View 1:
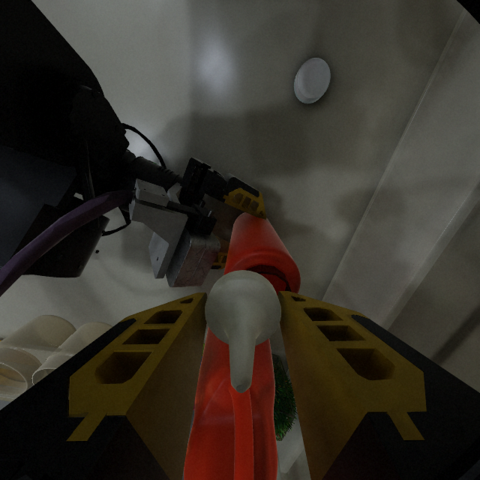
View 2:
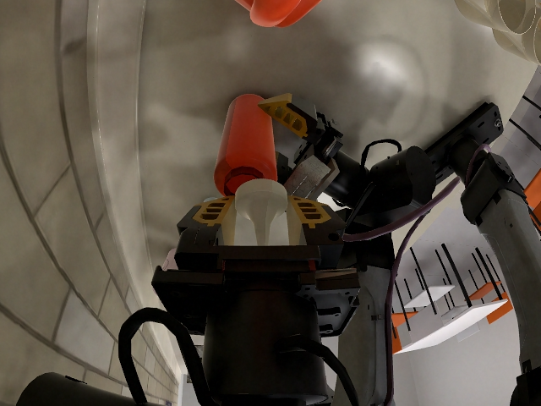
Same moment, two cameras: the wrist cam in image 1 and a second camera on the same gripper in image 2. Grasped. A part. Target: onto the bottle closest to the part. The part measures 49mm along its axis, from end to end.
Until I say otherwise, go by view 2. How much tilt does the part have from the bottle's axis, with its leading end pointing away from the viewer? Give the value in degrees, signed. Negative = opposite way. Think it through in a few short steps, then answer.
If it were straight, the part would be seen about 42° from end-on
It's seen about 53° from end-on
Its back end leans 53 - 42 = 11° away from the viewer, so its leading end points toward the viewer
So: -11

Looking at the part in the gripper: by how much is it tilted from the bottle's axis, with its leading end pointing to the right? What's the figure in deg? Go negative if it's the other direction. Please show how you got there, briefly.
Leading end at (261, 194)
30 mm back along its center line: (262, 227)
If it were straight, that would be at (261, 223)
The difference has a component of 1.1 px to the right
At about 1.41 px/mm, that's 1.1 / 1.41 = 0.8 mm
Its back end leans asin(0.8 / 30) = 2° that way, so its leading end points to the left
So: -2

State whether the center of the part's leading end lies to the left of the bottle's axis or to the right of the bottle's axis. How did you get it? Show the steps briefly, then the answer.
Leading end at (261, 194), bottle at (244, 190)
Gap along the axis ≈ 5.3 mm
Pushed straight on, it lands at (261, 190)
Its miss has a component of 16.1 px to the right
Scale that way ≈ 1.25 px/mm
Offset = 16.1 / 1.25 = 12.9 mm
So: right
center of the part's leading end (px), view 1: (243, 302)
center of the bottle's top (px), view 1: (263, 296)
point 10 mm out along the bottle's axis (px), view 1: (266, 307)
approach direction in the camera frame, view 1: [0.01, -0.34, 0.94]
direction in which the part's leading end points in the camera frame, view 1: [0.03, -0.16, 0.99]
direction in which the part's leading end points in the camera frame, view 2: [-0.05, -0.82, 0.58]
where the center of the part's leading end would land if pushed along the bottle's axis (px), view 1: (242, 296)
